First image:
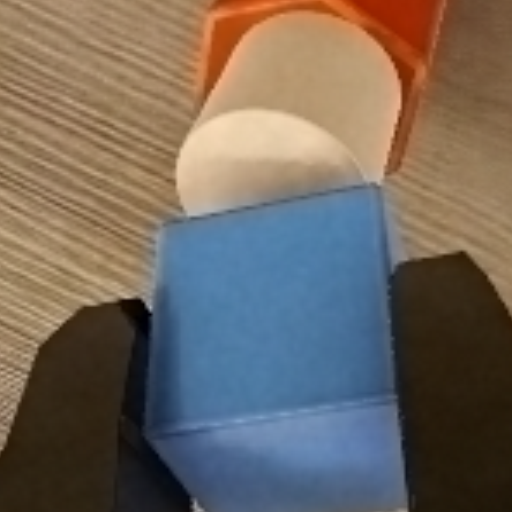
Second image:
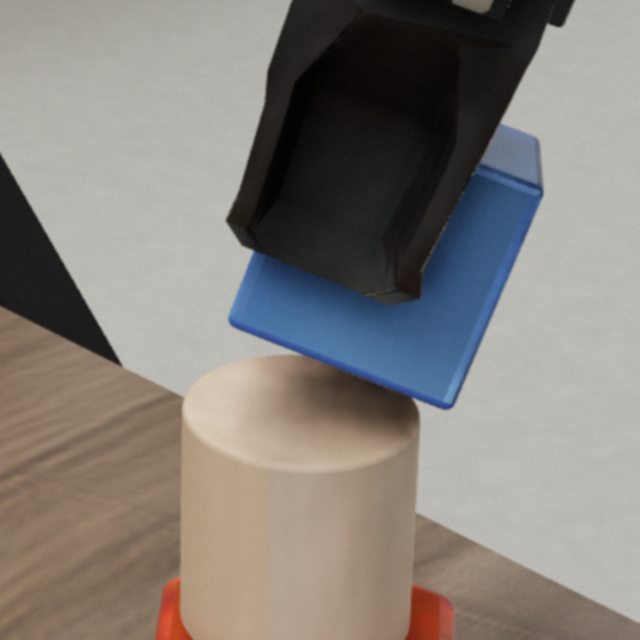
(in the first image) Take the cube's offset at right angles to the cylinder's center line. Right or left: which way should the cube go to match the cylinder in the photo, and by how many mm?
Left, 6.1 mm
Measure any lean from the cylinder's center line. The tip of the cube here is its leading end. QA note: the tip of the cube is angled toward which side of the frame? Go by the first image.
Left
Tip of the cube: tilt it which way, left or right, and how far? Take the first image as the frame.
18° to the right
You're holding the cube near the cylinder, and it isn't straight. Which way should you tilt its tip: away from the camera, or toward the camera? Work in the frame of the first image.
away
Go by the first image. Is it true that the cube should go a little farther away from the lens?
No
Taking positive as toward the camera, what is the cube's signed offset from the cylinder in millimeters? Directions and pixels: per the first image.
-1.8 mm
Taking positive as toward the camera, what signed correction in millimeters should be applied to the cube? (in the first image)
+1.8 mm
